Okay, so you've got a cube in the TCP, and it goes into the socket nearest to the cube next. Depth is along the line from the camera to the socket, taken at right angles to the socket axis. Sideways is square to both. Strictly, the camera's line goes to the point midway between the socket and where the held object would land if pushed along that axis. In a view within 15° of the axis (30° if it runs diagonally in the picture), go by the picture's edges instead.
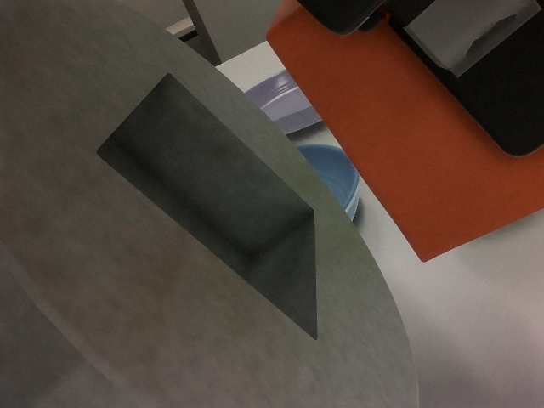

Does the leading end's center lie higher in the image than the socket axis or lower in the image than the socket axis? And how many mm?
Lower, 4.3 mm
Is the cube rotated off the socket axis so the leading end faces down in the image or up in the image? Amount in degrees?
Up, 10°
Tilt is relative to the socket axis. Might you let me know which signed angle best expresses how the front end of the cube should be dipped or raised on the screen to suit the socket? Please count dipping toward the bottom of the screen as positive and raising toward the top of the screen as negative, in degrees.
+10°
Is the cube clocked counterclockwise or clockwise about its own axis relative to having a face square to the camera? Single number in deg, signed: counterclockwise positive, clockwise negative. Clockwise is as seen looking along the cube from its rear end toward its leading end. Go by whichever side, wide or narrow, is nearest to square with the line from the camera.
18
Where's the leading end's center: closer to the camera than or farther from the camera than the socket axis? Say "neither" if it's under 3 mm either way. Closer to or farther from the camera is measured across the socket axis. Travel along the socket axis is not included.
neither
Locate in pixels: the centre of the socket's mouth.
x=233, y=189
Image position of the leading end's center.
x=350, y=106
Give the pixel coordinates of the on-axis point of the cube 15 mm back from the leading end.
x=404, y=74
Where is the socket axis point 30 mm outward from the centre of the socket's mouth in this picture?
x=313, y=116
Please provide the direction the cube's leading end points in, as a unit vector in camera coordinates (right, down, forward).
[-0.80, 0.45, 0.39]
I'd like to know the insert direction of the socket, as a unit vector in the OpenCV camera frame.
[-0.71, 0.61, 0.36]
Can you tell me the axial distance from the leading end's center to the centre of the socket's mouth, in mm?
38.4 mm
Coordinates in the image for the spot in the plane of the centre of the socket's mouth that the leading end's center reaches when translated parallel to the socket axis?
x=244, y=199
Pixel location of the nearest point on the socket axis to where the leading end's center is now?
x=338, y=93
